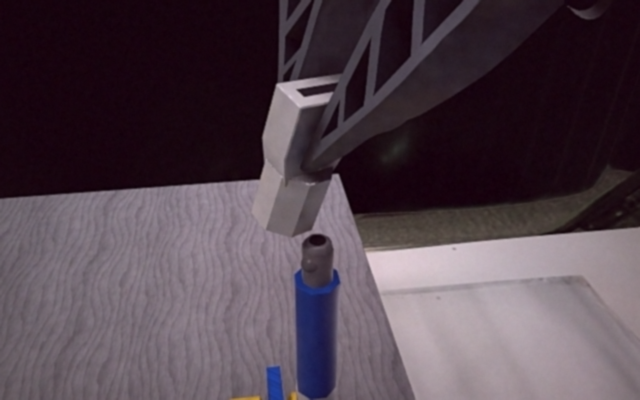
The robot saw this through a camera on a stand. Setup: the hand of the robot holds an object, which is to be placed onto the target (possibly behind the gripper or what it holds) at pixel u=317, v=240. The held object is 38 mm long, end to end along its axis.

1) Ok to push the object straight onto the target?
No. Tilt the object's back end 15° left and 7° to the far side, pivoting on its bottom. Shift the object 9 mm right and 4 mm to the near side. Then push it straight on.
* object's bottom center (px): (283, 213)
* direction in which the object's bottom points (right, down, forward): [-0.28, 0.72, 0.64]
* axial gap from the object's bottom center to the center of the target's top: 6 mm
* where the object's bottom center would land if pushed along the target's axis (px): (283, 230)
